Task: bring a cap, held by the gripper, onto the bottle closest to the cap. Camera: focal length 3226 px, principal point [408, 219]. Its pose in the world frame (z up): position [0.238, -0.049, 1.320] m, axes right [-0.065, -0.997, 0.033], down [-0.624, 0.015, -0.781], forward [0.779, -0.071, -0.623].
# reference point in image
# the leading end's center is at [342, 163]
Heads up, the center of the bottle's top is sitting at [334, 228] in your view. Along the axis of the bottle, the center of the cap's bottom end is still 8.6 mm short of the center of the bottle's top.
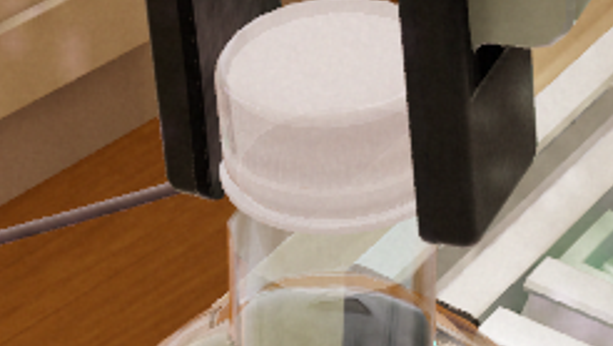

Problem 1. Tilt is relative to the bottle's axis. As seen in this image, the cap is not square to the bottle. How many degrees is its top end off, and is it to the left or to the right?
6 degrees, to the left
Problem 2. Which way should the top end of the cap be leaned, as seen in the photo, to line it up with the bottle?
Right
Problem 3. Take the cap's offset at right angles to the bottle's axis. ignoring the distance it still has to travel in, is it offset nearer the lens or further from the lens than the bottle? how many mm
further from the lens, 1.3 mm
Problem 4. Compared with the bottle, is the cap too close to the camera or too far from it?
Too far
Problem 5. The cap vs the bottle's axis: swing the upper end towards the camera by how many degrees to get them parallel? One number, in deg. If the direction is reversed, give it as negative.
3
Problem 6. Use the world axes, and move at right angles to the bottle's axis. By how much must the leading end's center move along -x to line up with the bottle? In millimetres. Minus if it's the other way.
1.3
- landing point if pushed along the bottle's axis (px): [341, 221]
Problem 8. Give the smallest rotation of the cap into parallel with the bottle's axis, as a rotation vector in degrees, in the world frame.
[6, -4, 0]
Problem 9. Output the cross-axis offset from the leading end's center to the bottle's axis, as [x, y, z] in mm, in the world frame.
[-1.3, 0.9, 0.0]
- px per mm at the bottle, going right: 8.6
